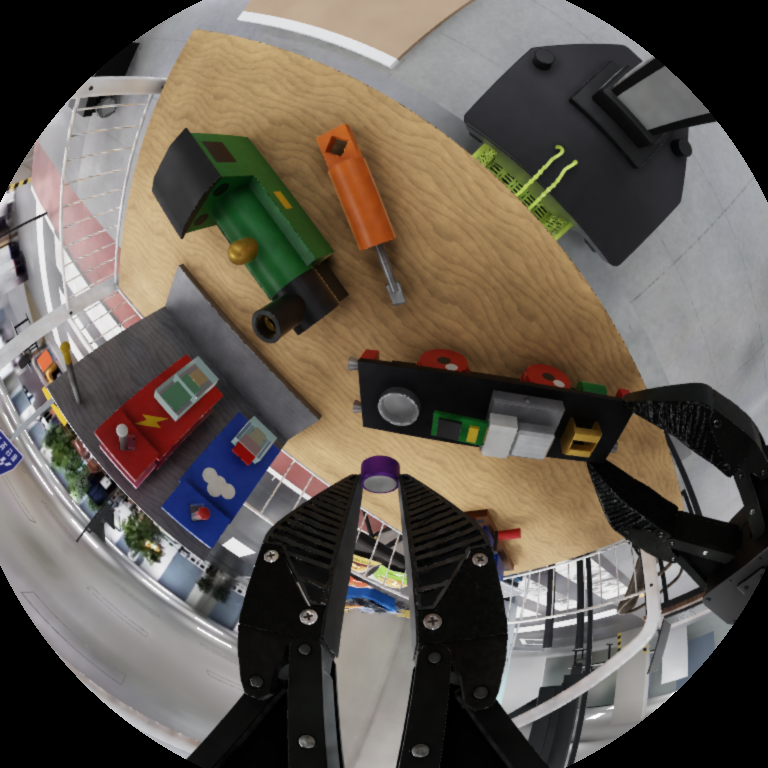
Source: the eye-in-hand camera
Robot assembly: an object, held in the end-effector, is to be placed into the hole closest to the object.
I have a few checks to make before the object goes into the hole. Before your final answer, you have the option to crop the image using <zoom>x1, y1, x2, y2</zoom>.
<zoom>310, 370, 450, 510</zoom>
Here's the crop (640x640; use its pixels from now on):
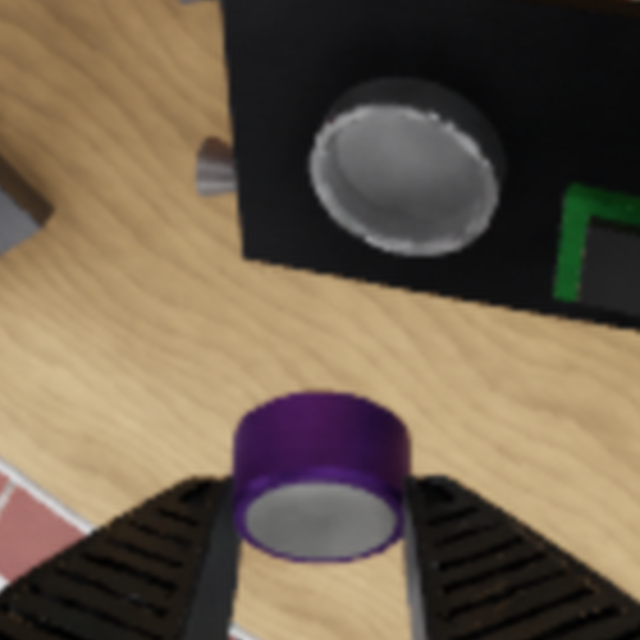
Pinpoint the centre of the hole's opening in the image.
[401, 183]
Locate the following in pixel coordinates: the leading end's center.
[322, 439]
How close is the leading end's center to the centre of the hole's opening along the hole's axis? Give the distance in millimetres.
36.2 mm
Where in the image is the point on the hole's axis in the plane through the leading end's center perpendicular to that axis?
[308, 409]
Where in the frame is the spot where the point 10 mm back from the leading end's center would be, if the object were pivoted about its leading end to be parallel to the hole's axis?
[291, 515]
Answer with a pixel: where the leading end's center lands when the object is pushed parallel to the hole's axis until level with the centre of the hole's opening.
[412, 213]
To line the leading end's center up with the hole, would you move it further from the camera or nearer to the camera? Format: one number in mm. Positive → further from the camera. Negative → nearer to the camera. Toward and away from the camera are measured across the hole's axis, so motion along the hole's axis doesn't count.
-3.8
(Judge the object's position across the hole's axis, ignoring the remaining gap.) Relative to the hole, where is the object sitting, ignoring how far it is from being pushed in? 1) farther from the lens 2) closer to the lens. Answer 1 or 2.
1
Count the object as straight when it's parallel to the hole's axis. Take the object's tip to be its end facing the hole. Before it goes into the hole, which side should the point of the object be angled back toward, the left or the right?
It should be angled back toward the right.
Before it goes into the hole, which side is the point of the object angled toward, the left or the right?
It's angled toward the left.
